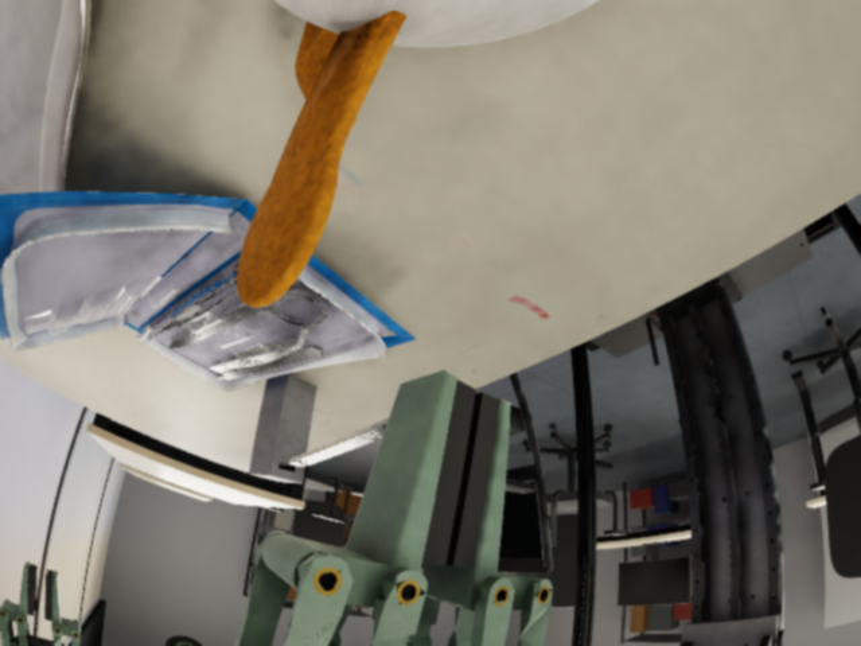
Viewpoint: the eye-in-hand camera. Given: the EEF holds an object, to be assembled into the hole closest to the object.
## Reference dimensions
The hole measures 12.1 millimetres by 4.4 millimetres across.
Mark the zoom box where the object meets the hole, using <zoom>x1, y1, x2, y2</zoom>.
<zoom>250, 390, 390, 530</zoom>
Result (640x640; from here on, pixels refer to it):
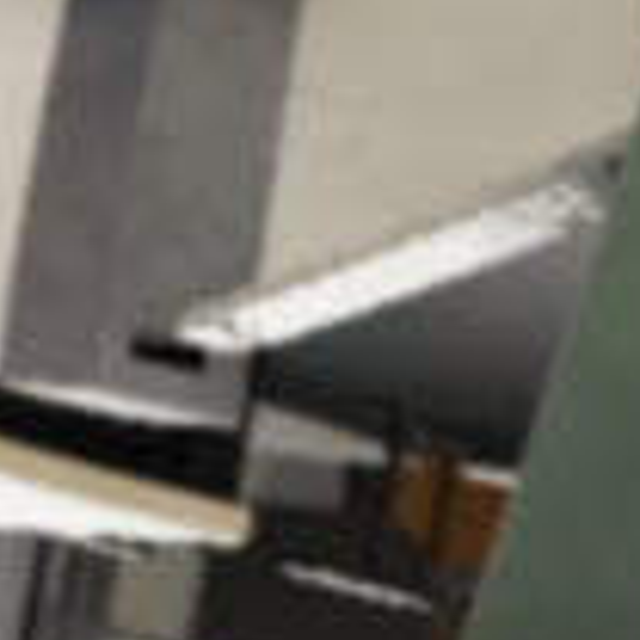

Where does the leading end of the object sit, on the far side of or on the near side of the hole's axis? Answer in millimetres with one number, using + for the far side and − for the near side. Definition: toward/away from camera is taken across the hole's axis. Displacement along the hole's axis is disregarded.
-8.3

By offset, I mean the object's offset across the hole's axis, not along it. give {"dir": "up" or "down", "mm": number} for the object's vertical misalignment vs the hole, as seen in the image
{"dir": "up", "mm": 1.6}

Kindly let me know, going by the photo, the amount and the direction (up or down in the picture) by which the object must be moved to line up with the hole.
Down, 1.6 mm

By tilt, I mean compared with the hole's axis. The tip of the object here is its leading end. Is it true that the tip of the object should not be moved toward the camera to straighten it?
No

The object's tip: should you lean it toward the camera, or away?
toward
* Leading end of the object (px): x=205, y=337
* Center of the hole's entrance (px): x=168, y=349
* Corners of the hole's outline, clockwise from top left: x=133, y=322, x=207, y=343, x=203, y=375, x=128, y=356
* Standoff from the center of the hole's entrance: 19.0 mm
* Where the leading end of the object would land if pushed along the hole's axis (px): x=115, y=335
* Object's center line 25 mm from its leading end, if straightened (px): x=343, y=339
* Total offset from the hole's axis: 8.5 mm
